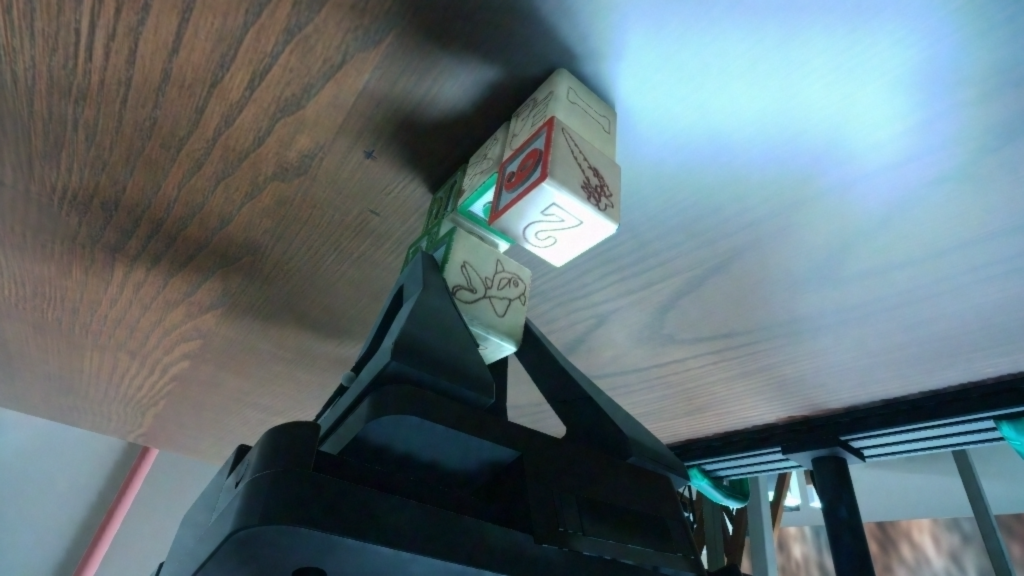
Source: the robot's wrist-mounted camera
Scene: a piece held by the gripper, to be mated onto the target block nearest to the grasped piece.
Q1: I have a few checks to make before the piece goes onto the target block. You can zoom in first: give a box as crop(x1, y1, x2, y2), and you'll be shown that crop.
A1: crop(320, 0, 690, 370)
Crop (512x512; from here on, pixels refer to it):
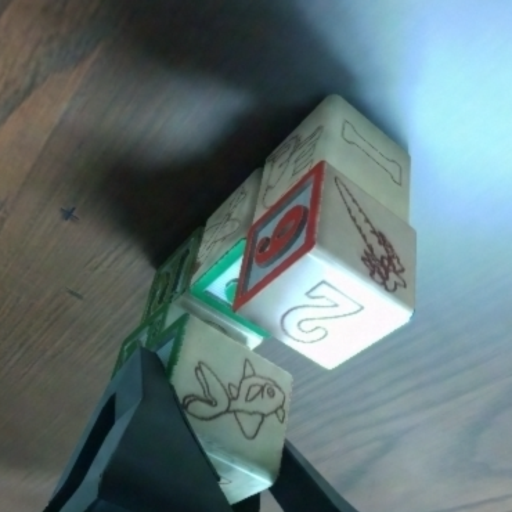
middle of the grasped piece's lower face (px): x=207, y=367
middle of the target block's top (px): x=257, y=292
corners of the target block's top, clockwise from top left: x=184, y=292, x=245, y=234, x=332, y=293, x=267, y=341
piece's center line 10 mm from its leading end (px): x=199, y=402
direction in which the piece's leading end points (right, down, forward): [0.14, -0.82, 0.56]
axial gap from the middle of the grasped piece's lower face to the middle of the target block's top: 37.8 mm
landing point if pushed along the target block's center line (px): x=232, y=257

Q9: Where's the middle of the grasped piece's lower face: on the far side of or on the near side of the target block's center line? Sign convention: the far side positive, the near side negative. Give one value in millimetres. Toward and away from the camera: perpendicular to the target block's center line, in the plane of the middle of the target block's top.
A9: -11.6

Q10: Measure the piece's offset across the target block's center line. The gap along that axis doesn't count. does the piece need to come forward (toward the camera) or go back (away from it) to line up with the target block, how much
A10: back, 11.6 mm

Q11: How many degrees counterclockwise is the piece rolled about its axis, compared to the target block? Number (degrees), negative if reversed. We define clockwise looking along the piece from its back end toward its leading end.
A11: -1

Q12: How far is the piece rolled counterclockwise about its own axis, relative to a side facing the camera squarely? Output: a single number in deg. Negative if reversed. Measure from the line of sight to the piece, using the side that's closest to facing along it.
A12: -27

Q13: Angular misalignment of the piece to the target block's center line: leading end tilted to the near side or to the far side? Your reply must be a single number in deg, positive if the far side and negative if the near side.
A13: 0

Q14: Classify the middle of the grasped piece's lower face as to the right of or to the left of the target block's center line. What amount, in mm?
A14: left, 8.8 mm
